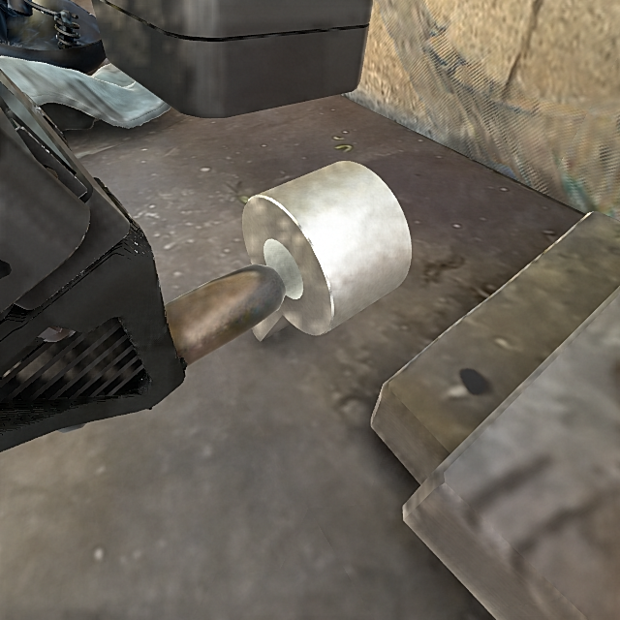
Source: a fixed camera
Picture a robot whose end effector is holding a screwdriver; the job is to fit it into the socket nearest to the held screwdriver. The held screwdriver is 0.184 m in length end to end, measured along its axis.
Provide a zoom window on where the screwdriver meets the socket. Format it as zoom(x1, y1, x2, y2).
zoom(160, 150, 350, 340)
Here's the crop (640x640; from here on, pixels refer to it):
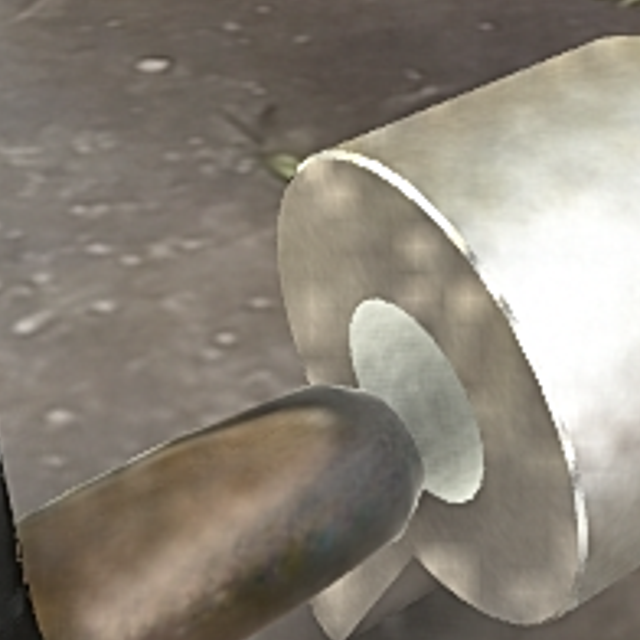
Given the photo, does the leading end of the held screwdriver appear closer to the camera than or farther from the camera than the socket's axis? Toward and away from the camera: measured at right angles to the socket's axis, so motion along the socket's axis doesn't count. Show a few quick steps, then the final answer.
Leading end at (395, 441), socket at (414, 405)
Gap along the axis ≈ 1.7 mm
Pushed straight in, it lands at (407, 435)
Its miss has a component of 20.7 px farther from the camera
Scale that way ≈ 3.38 px/mm
Offset = 20.7 / 3.38 = 6.1 mm
=> Farther
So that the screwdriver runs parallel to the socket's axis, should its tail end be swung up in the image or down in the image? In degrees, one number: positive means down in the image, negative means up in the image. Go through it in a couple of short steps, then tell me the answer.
Leading end at (395, 441)
30 mm back along its center line: (171, 563)
If it were straight, that would be at (170, 561)
The difference has a component of 2.4 px down in the image
At about 9.21 px/mm, that's 2.4 / 9.21 = 0.3 mm
Its tail end leans asin(0.3 / 30) = 1° that way, so its leading end points up in the image
=> -1
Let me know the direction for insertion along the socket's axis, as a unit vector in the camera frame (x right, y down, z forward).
[0.78, -0.47, 0.41]
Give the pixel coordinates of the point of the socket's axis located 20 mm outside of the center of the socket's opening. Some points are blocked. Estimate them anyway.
(264, 483)
